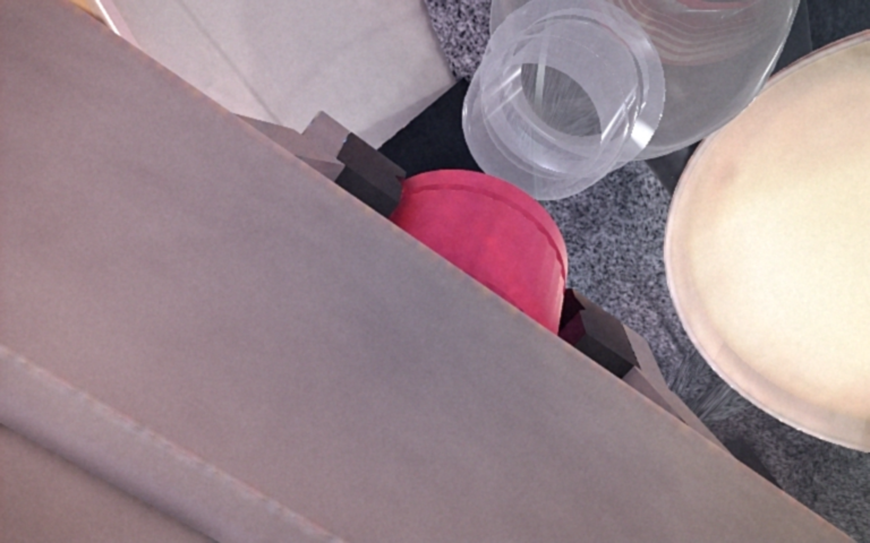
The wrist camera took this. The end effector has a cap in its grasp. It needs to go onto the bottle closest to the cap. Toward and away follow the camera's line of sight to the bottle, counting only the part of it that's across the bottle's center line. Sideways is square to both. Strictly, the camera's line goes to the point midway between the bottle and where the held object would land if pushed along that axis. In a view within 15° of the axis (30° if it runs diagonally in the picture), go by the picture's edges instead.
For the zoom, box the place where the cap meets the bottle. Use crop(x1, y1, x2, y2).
crop(270, 0, 780, 510)
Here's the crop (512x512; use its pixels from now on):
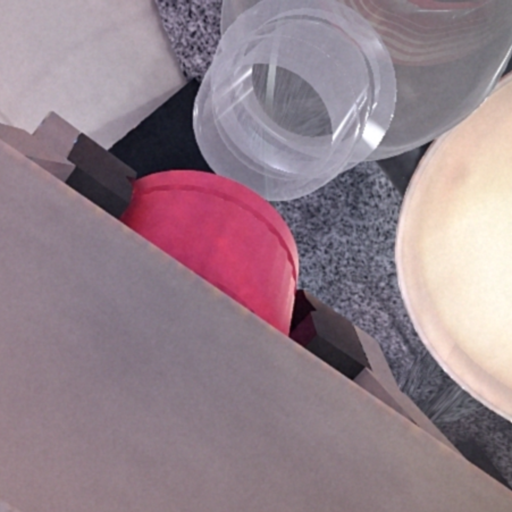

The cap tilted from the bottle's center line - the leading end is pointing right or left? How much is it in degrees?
left, 13 degrees

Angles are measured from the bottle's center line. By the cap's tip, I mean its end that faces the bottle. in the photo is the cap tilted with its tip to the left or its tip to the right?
left

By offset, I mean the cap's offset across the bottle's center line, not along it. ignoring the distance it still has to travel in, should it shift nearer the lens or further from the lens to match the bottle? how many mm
nearer the lens, 12.6 mm

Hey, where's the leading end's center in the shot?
(193, 261)

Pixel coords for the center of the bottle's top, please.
(265, 130)

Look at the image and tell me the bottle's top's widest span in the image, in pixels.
162 px

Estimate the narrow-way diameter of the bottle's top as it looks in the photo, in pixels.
143 px

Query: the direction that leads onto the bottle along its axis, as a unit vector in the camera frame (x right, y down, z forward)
[0.43, -0.52, 0.74]

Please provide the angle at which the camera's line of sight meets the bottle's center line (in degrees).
30 degrees

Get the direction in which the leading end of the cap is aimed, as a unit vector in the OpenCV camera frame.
[0.20, -0.60, 0.77]

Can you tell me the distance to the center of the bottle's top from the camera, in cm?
12.8 cm

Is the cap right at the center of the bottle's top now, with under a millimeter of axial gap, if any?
no

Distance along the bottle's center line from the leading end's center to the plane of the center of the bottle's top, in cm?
2.08 cm

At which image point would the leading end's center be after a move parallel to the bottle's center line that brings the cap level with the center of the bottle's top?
(243, 198)
